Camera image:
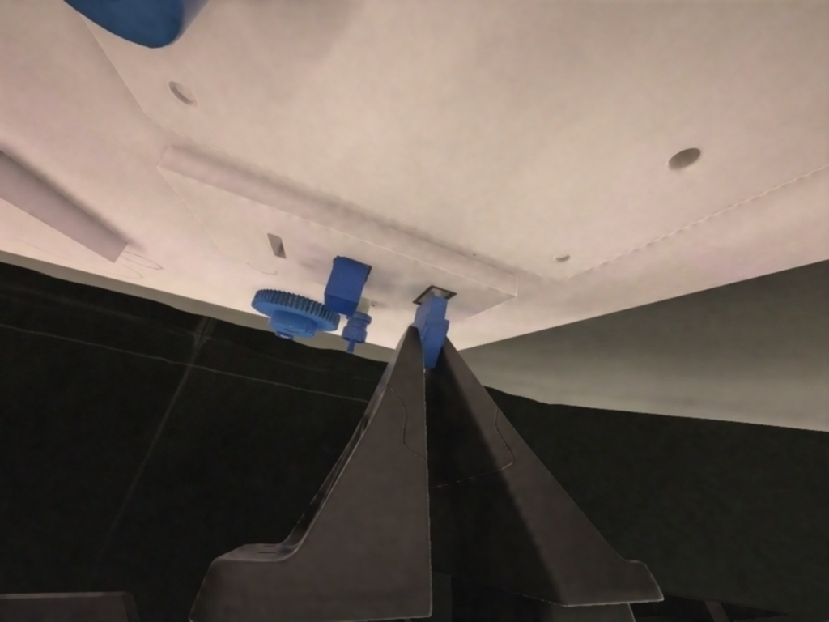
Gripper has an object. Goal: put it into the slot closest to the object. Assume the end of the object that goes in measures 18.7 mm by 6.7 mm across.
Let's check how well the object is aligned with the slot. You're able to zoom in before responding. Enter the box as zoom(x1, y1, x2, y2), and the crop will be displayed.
zoom(380, 260, 490, 370)
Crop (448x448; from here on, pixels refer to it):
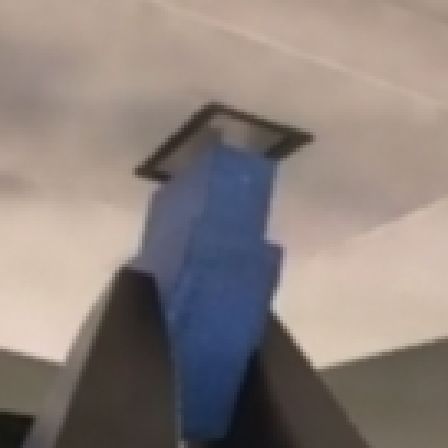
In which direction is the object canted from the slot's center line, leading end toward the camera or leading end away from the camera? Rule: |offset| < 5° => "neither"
neither
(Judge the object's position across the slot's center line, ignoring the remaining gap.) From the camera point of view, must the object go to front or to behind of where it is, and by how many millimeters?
To behind, 4.2 mm
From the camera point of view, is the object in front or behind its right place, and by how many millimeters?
In front, 4.2 mm
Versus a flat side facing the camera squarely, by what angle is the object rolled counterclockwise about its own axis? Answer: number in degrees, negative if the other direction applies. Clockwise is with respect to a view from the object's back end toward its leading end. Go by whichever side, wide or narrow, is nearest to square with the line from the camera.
-20
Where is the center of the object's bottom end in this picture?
(209, 179)
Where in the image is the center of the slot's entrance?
(215, 157)
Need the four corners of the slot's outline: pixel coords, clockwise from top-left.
(146, 173), (218, 112), (294, 137), (212, 194)
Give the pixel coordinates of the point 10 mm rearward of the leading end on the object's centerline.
(193, 269)
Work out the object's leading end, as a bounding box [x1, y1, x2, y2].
[149, 141, 278, 210]
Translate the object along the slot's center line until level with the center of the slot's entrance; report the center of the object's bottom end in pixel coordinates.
(216, 141)
